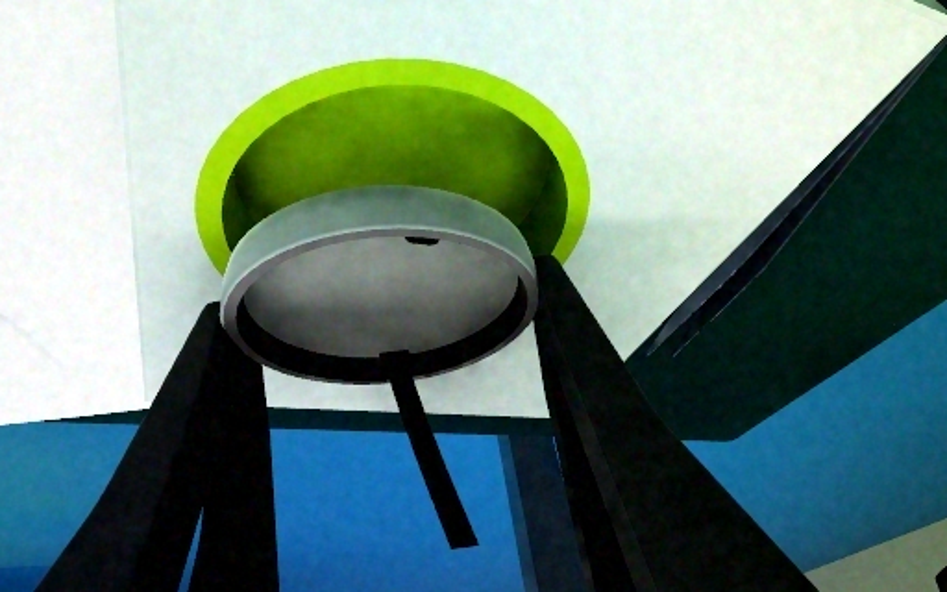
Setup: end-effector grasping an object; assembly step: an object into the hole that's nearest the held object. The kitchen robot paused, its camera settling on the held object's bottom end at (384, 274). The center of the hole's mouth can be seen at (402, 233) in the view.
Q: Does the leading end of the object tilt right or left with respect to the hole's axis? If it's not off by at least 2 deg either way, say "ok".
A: ok

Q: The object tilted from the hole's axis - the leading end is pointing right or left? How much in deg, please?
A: 0 deg

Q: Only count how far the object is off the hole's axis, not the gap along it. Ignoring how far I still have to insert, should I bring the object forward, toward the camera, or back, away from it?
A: I should bring it forward.

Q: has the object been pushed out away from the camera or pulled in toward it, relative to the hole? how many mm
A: pushed out away from the camera, 4.7 mm

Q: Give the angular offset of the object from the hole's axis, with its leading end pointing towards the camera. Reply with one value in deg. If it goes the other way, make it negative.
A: +7

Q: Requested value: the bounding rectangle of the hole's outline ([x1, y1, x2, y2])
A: [222, 84, 567, 330]

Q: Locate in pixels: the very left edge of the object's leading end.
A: (237, 286)

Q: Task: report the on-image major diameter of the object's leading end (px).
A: 292

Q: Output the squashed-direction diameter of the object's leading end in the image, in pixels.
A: 162

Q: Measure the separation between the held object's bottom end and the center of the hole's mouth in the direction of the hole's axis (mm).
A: 4.2

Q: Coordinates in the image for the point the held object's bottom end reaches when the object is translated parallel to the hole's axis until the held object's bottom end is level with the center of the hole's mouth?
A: (382, 254)

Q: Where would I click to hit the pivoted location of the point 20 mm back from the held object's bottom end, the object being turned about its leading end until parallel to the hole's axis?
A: (391, 381)

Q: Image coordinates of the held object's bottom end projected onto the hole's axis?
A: (404, 252)

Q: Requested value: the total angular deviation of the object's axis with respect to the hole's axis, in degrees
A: 7
